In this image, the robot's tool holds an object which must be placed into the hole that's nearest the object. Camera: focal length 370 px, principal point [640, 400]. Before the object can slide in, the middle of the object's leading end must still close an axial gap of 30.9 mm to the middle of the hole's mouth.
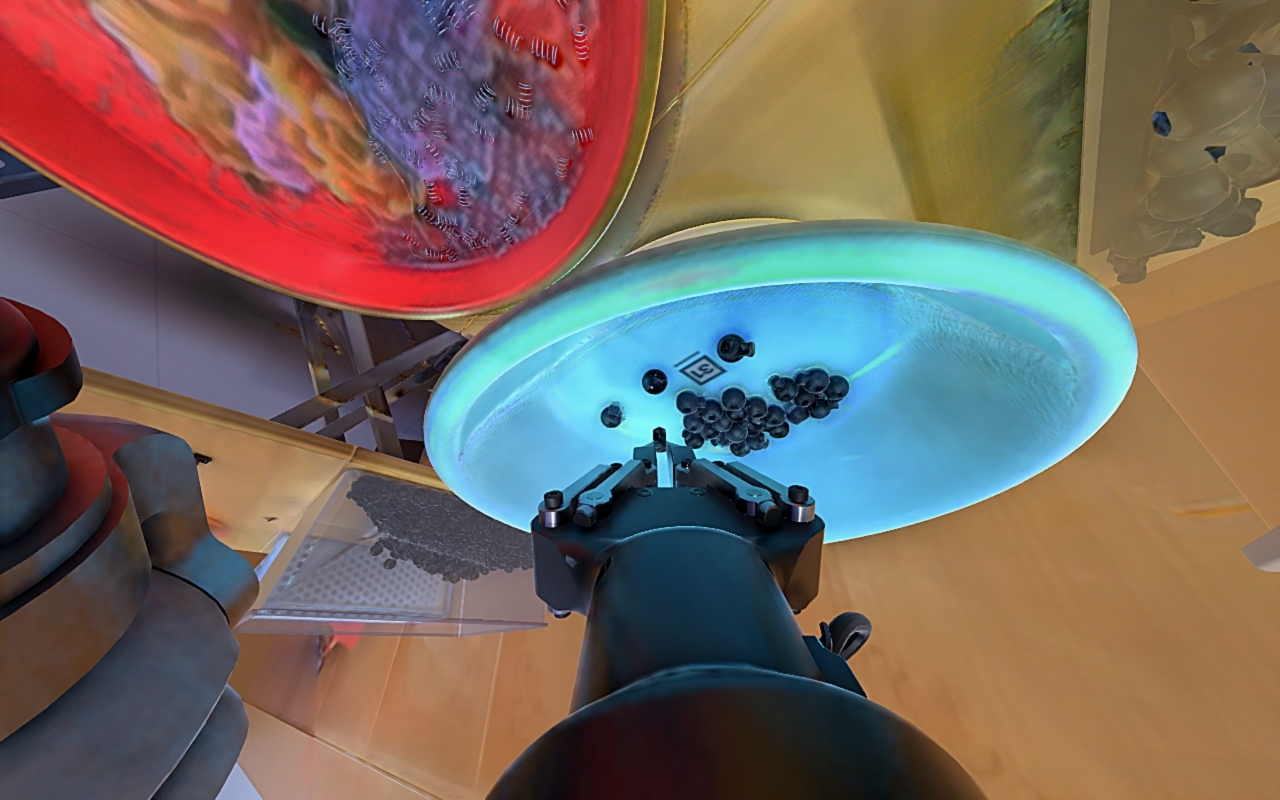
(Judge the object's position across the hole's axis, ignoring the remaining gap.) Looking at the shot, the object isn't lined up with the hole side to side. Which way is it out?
Right
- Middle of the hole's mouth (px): [655, 389]
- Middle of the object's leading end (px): [659, 427]
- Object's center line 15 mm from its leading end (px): [660, 449]
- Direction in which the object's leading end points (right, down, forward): [-0.02, -0.85, 0.52]
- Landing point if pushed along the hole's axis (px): [657, 388]
